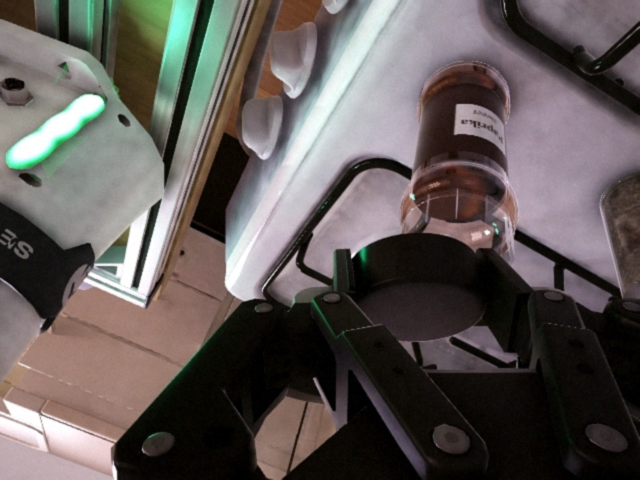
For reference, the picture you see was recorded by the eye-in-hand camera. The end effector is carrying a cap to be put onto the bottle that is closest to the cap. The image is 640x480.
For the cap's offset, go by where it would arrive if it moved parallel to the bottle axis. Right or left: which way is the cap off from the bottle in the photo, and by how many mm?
Left, 15.6 mm
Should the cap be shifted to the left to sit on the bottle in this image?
No
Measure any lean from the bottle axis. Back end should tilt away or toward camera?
toward
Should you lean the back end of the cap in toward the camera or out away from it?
toward
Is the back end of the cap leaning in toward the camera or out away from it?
away
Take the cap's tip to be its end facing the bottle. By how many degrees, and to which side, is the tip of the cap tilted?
10° to the left
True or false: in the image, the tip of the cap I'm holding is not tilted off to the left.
False
